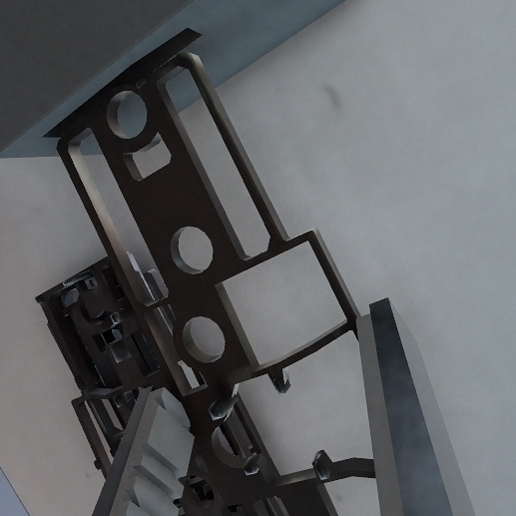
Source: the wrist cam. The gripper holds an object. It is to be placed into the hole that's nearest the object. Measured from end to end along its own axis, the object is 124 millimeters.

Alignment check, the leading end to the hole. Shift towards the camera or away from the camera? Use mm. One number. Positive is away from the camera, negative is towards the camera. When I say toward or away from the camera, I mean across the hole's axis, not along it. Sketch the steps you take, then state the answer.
Leading end at (115, 91), hole at (115, 88)
Gap along the axis ≈ 0.6 mm
Pushed straight in, it lands at (114, 89)
Its miss has a component of 0.3 px away from the camera
Scale that way ≈ 1.94 px/mm
Offset = 0.3 / 1.94 = 0.2 mm
Answer: -0.2
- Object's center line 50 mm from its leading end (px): (220, 307)
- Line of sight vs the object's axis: 67 deg
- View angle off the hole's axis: 67 deg
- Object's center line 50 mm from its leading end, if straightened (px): (221, 306)
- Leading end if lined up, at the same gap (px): (117, 90)
